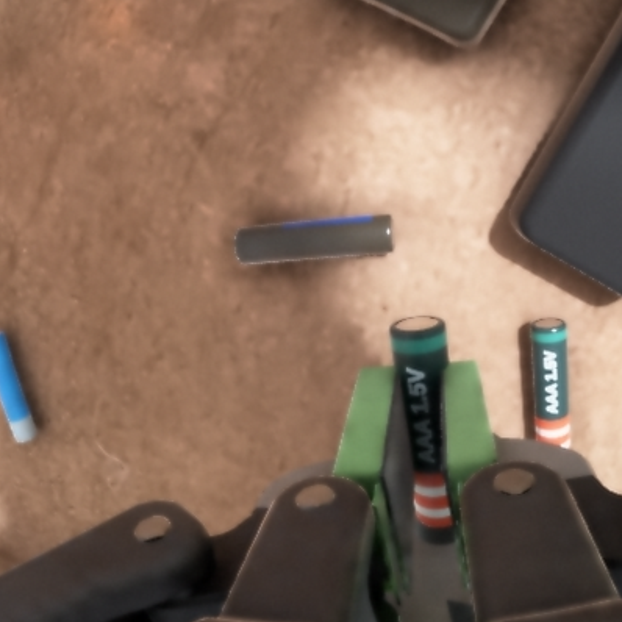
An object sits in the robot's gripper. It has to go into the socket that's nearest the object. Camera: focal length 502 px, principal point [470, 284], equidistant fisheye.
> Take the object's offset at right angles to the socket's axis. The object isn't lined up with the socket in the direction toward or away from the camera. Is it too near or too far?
Too near
